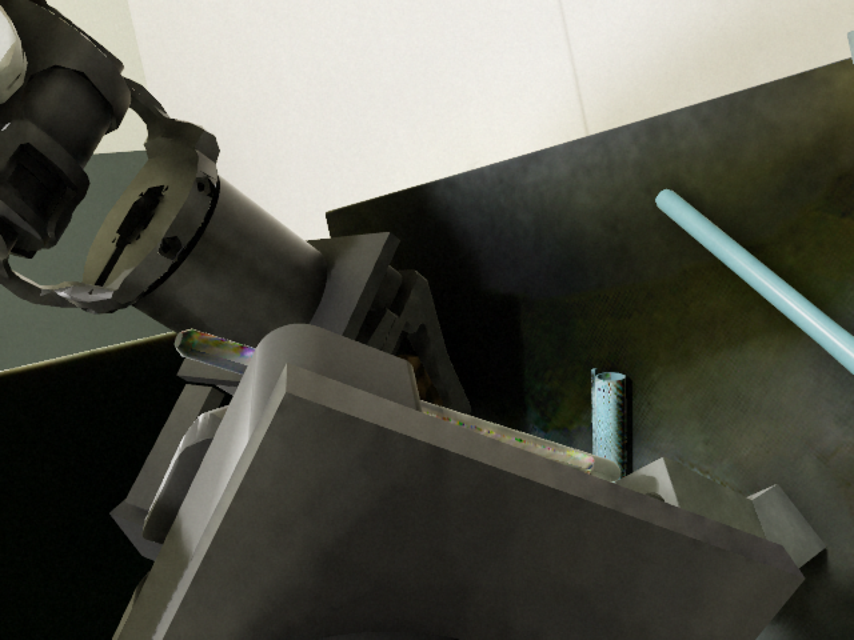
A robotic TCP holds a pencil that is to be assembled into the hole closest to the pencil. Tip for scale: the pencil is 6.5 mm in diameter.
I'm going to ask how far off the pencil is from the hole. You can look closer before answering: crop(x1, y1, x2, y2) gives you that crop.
crop(560, 420, 710, 570)
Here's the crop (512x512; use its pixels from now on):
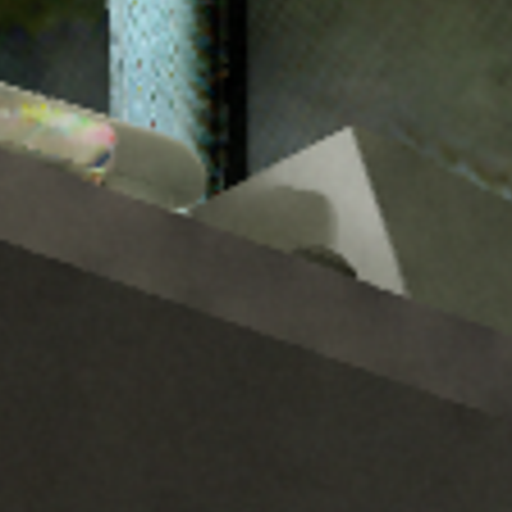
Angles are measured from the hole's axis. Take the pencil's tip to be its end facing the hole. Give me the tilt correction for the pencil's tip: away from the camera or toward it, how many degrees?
Away from the camera, 4°
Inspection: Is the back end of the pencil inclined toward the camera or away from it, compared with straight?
The back end is inclined 4° away from the camera.
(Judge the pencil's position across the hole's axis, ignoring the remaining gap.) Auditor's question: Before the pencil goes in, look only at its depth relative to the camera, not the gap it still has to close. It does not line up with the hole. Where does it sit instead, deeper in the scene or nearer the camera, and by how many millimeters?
Deeper in the scene, 2.3 mm
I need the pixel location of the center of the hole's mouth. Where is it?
(308, 305)
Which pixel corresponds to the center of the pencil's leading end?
(185, 182)
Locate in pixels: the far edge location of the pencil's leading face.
(161, 171)
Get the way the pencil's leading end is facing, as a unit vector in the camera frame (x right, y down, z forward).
[0.77, 0.29, 0.57]
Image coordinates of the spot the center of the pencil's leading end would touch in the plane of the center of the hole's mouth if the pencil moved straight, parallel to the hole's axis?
(311, 238)
